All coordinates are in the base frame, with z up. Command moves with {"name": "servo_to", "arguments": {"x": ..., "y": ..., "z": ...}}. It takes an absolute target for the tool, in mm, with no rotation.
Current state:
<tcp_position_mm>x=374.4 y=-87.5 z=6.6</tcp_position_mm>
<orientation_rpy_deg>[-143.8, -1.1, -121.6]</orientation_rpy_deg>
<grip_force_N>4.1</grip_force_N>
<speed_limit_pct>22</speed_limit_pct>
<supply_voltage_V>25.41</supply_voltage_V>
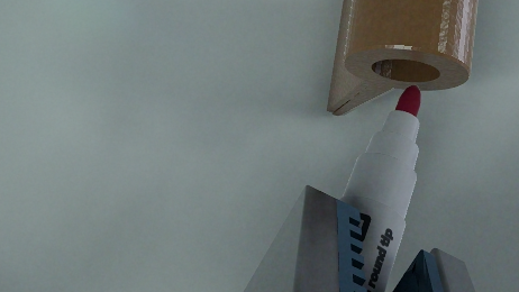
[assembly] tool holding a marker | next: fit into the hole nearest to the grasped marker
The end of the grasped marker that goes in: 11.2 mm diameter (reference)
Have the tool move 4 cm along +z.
{"name": "servo_to", "arguments": {"x": 374.4, "y": -87.5, "z": 46.6}}
